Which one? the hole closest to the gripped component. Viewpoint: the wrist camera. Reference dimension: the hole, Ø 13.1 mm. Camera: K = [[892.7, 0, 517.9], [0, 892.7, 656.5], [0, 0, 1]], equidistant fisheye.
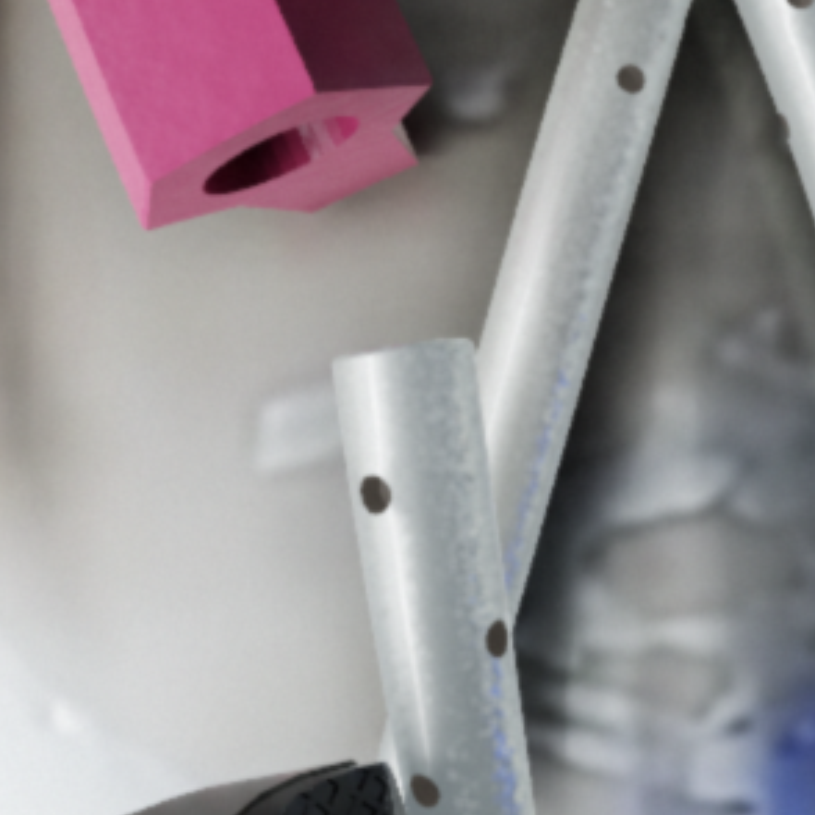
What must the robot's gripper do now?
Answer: Tilt the gripped component's tail end 16° right and 3° to the far side, pivoting on its leading end. Shift the gripped component 2.5 mm left. Then push it straight in.
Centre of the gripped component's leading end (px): [402, 347]
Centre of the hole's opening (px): [281, 156]
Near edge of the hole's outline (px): [270, 136]
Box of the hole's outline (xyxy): [202, 116, 358, 194]
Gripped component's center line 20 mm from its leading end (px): [436, 593]
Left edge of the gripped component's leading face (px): [330, 358]
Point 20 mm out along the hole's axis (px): [381, 382]
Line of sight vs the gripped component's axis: 87°
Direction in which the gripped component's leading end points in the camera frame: [-0.12, -0.95, -0.30]
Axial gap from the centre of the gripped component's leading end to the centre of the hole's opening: 18.1 mm
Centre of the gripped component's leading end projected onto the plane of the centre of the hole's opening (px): [311, 143]
